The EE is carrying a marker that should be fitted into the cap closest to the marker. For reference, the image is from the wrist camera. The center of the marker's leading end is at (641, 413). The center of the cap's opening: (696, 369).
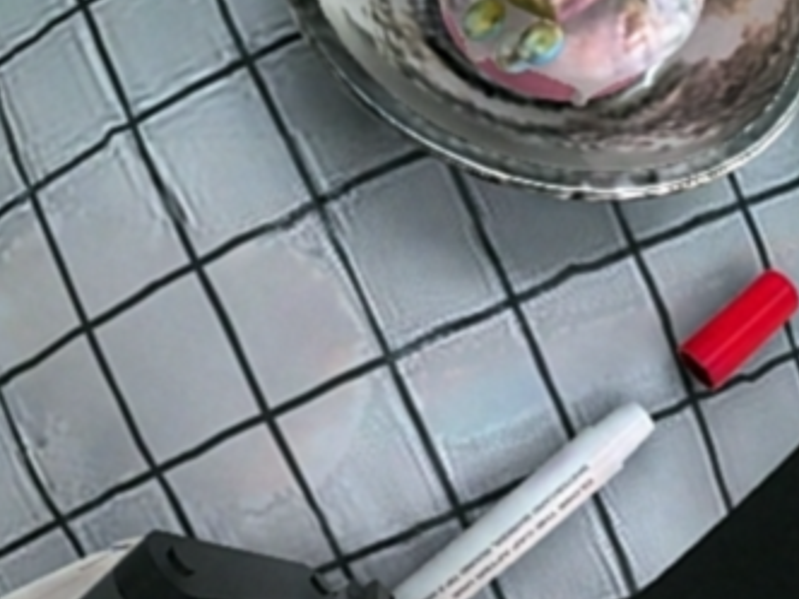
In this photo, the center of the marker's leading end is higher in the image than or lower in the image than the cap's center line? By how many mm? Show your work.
Leading end at (641, 413), cap at (696, 369)
Gap along the axis ≈ 19.9 mm
Pushed straight in, it lands at (692, 368)
Its miss has a component of 2.9 px toward the top of the picture
Scale that way ≈ 3.55 px/mm
Offset = 2.9 / 3.55 = 0.8 mm
Final answer: 0.8 mm higher

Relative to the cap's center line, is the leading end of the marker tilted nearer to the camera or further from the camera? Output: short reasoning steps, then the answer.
If it were straight, the marker would be seen about 81° from end-on
It's seen about 76° from end-on
Its rear end leans 81 - 76 = 5° nearer to the camera, so its leading end points further from the camera
Final answer: Further

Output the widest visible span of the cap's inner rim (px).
48

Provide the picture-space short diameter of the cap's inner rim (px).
12

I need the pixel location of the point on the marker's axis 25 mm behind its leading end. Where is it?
(576, 472)

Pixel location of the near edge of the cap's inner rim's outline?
(700, 365)

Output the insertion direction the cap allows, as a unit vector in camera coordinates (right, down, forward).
[0.75, -0.65, -0.12]

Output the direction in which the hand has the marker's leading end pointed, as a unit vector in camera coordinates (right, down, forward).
[0.76, -0.65, -0.04]

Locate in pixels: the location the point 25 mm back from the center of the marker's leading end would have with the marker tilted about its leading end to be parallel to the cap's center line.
(575, 471)

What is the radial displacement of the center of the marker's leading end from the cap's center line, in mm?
2.4
